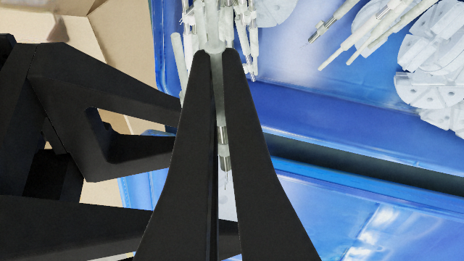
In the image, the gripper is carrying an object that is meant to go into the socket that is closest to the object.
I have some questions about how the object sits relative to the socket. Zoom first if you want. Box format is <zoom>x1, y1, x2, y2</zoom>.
<zoom>170, 110, 290, 230</zoom>
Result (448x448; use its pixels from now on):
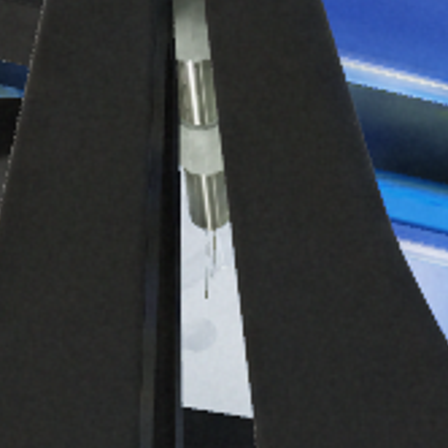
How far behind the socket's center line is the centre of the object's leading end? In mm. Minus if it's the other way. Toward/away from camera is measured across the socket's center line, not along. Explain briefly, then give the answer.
Leading end at [209, 287], socket at [197, 336]
Gap along the axis ≈ 12.4 mm
Pushed straight in, it lands at [220, 361]
Its miss has a component of 28.2 px toward the viewer
Scale that way ≈ 9.92 px/mm
Offset = 28.2 / 9.92 = 2.8 mm
Answer: -2.8
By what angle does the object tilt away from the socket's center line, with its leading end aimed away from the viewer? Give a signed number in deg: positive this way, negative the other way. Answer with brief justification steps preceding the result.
If it were straight, the object would be seen about 32° from end-on
It's seen about 31° from end-on
Its back end leans 32 - 31 = 1° toward the viewer, so its leading end points away from the viewer
Answer: 1
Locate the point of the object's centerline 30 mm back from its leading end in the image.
[187, 68]
